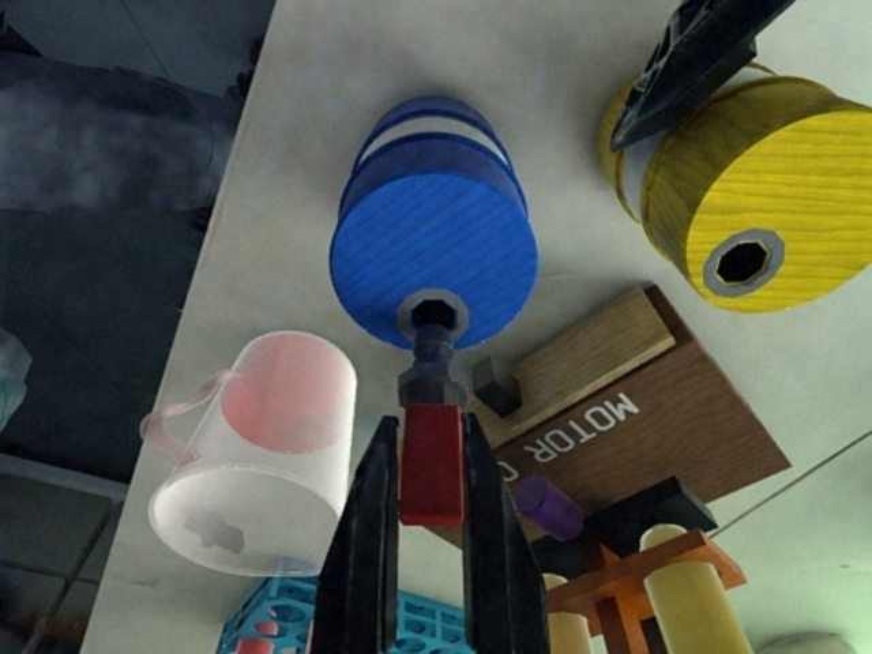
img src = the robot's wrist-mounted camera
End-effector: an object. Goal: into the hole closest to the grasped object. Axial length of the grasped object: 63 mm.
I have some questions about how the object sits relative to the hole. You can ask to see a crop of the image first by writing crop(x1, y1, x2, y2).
crop(350, 230, 570, 450)
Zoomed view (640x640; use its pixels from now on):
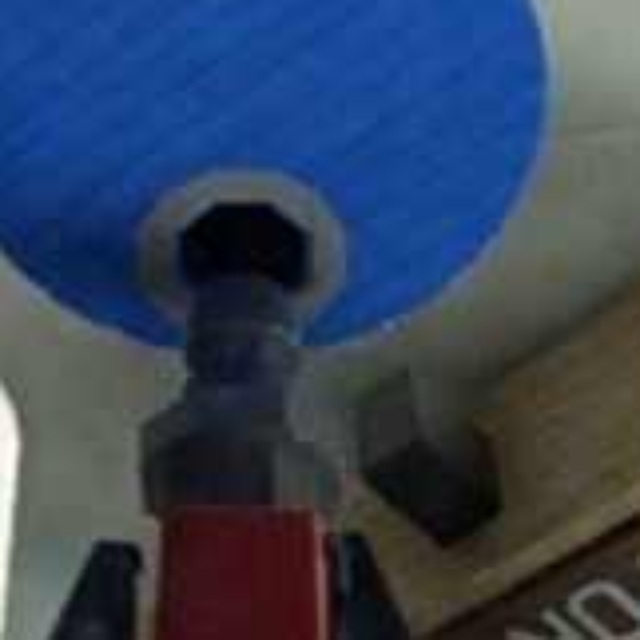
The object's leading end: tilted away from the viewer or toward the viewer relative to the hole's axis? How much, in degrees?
toward, 10.1 deg
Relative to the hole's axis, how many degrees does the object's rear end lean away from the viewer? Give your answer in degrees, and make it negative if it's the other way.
10.1
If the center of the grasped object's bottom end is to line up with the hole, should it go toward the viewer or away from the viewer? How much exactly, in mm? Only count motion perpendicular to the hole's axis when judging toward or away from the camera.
toward, 4 mm
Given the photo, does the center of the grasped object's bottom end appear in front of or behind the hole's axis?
behind
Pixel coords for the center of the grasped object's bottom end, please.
(243, 303)
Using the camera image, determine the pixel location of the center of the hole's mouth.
(241, 259)
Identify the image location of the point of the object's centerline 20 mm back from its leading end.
(241, 456)
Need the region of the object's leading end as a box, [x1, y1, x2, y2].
[193, 268, 292, 335]
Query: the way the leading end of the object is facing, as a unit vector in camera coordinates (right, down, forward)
[0.00, -0.72, 0.69]
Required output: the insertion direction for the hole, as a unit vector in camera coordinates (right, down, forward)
[-0.01, -0.59, 0.81]
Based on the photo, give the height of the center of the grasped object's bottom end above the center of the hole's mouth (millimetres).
3 mm
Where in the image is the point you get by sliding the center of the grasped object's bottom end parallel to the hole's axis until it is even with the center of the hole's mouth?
(243, 287)
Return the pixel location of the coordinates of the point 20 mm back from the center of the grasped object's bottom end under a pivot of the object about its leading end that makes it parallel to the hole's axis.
(244, 431)
